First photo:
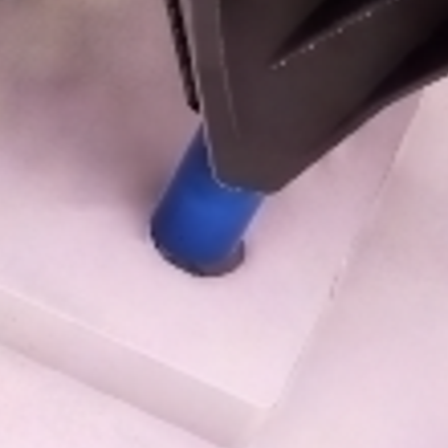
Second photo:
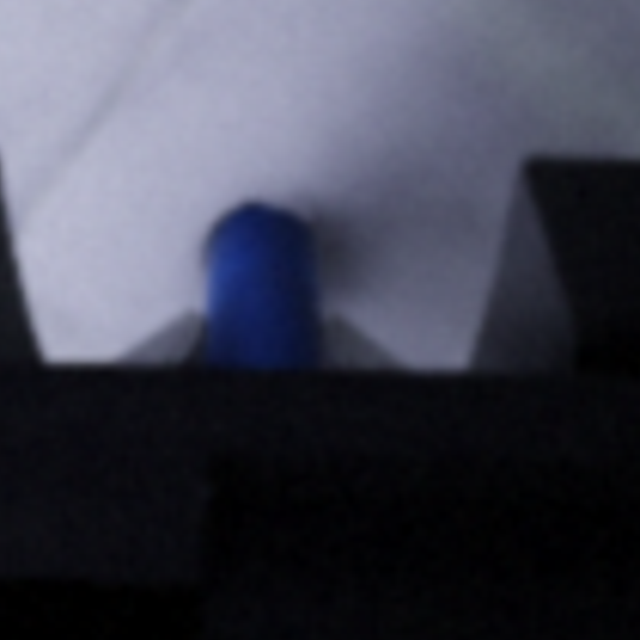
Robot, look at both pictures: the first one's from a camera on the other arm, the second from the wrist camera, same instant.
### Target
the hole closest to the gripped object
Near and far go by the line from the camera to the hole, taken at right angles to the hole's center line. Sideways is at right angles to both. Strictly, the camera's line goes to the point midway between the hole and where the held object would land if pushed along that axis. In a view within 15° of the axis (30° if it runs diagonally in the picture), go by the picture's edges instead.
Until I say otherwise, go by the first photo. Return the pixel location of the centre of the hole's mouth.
(198, 240)
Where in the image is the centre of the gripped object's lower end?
(193, 232)
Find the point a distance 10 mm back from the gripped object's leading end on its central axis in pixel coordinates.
(214, 194)
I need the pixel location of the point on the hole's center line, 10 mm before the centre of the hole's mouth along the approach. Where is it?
(219, 203)
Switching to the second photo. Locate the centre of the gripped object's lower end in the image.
(264, 254)
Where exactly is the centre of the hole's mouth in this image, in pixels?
(261, 257)
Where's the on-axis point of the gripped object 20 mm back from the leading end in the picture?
(261, 349)
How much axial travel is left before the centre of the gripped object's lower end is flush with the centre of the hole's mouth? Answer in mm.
1.8 mm
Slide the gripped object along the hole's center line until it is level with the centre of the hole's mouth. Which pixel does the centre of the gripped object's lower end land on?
(264, 247)
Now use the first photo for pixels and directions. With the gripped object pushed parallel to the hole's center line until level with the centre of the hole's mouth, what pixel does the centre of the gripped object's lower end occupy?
(189, 238)
